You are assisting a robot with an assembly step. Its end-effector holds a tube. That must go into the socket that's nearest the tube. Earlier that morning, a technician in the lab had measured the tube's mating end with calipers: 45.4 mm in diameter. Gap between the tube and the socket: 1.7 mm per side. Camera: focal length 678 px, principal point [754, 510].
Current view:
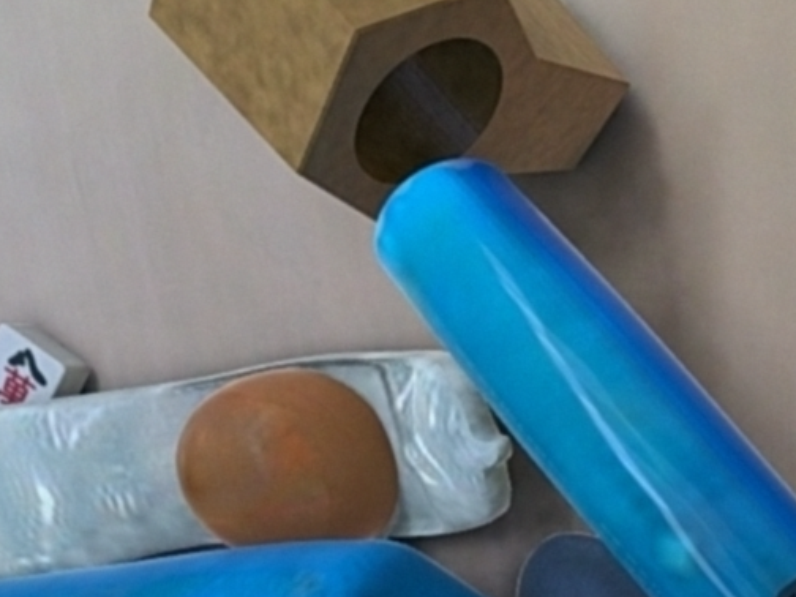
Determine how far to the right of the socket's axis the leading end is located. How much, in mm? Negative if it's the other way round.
-17.3
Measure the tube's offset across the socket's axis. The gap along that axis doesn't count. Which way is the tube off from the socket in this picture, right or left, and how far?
Left, 17.3 mm
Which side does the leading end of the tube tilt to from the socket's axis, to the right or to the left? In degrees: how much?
right, 1 degree
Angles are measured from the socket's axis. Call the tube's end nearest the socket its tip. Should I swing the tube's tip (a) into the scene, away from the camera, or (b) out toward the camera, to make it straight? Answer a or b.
b
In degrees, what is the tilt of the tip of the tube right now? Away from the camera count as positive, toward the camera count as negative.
+14°
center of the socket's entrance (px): [433, 116]
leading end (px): [446, 223]
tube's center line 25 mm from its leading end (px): [500, 285]
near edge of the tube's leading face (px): [402, 179]
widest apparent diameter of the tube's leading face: 153 px
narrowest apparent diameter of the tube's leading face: 111 px
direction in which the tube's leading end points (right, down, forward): [-0.65, -0.75, 0.12]
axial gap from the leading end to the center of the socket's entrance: 22.3 mm
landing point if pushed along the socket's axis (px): [389, 160]
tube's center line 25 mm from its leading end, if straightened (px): [509, 291]
